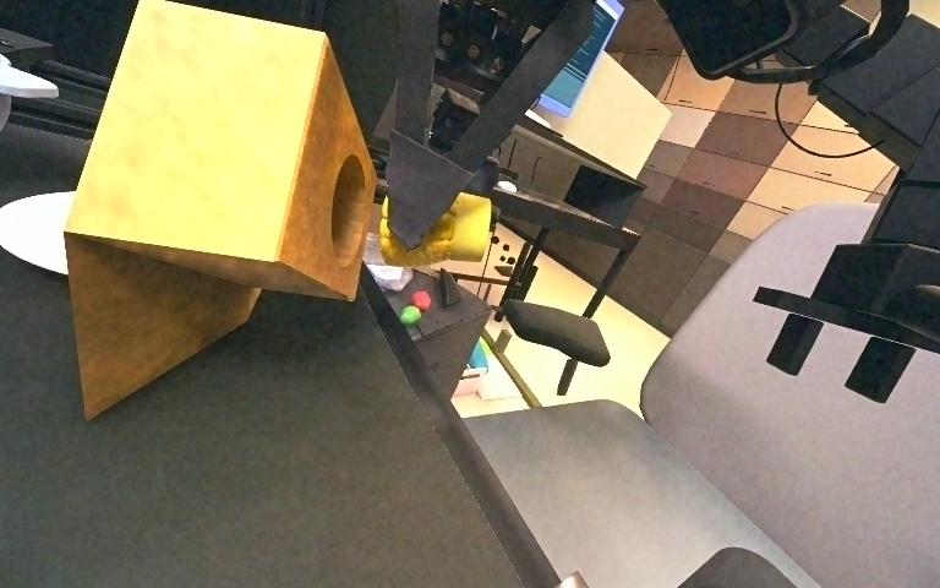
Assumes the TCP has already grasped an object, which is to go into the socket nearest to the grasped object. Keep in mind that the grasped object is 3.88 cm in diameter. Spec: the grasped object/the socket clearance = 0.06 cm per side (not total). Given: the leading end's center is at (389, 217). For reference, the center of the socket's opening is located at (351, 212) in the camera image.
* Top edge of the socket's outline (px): (356, 155)
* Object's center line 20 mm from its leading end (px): (439, 224)
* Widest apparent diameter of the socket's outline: 112 px
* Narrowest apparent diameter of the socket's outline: 33 px
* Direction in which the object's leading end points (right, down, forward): [-0.99, -0.13, -0.08]
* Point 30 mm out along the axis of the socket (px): (432, 225)
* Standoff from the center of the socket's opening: 0.012 m
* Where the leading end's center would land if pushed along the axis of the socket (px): (358, 212)
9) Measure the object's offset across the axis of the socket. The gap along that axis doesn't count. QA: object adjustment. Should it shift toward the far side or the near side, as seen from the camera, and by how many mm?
Near side, 11 mm
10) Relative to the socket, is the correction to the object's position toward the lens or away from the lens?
Toward the lens
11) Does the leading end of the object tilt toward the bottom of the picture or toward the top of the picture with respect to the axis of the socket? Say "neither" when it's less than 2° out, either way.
neither
